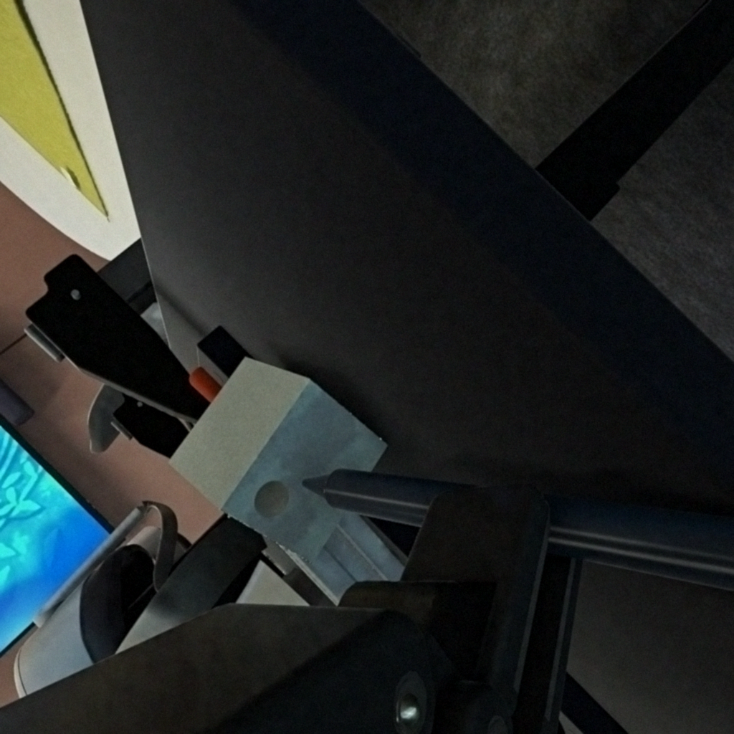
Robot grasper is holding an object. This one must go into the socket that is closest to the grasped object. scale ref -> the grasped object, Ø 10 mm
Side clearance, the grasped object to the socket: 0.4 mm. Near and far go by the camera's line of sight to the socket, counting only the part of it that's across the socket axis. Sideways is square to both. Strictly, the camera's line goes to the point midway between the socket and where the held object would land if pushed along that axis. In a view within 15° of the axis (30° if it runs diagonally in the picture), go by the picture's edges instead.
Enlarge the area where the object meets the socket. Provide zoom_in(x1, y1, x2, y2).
zoom_in(190, 380, 380, 570)
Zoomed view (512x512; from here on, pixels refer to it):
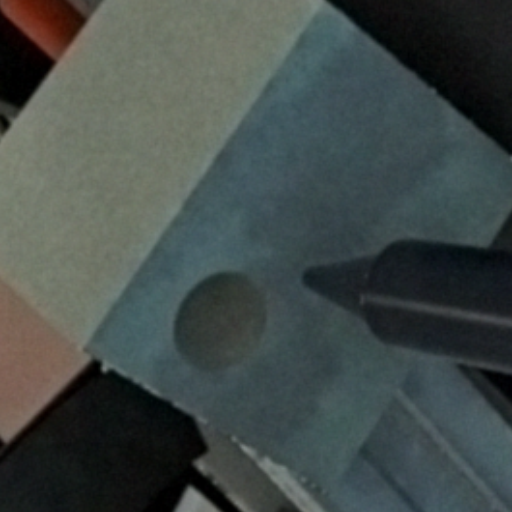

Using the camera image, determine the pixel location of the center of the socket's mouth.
[221, 321]

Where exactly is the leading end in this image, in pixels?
[308, 277]

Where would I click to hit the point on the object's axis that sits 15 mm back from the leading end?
[409, 294]

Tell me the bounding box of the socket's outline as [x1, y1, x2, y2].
[173, 271, 267, 371]

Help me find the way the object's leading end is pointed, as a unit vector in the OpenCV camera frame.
[-0.69, 0.04, 0.73]

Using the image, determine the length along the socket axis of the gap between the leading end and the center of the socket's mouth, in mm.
14.7

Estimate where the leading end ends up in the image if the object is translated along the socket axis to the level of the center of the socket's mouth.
[238, 233]

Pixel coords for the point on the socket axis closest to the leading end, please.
[289, 371]

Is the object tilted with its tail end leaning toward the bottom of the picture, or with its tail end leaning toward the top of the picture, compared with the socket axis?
up
